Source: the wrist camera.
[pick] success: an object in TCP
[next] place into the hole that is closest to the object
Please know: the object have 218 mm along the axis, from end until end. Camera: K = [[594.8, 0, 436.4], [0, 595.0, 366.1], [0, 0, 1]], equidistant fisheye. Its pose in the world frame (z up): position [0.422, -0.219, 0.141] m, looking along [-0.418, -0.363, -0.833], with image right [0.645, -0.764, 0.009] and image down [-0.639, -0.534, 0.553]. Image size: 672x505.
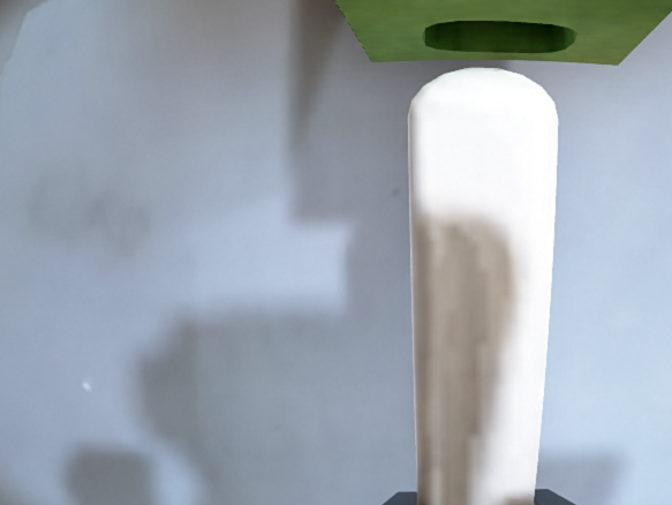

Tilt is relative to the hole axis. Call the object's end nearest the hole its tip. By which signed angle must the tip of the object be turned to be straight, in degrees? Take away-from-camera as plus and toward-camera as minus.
+11°

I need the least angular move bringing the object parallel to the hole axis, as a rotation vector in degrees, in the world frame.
[-7, 9, 0]

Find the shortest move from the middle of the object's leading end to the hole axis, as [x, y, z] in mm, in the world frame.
[1.4, -1.8, -0.3]

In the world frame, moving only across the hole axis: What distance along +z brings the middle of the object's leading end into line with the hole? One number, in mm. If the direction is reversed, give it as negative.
0

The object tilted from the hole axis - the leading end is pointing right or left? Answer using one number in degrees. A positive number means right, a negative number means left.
1

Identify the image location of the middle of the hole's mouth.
(499, 38)

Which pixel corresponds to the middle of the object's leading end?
(482, 68)

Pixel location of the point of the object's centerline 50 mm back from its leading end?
(477, 403)

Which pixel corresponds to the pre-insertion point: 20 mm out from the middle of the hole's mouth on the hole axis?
(501, 180)

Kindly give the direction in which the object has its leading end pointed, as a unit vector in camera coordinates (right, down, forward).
[-0.01, -0.91, -0.42]

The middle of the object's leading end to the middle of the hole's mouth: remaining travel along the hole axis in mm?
5 mm

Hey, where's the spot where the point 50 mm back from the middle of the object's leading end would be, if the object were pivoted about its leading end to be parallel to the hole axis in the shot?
(482, 431)

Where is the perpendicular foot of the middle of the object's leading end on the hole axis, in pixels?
(499, 69)

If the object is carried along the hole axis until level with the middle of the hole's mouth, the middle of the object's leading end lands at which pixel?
(482, 36)
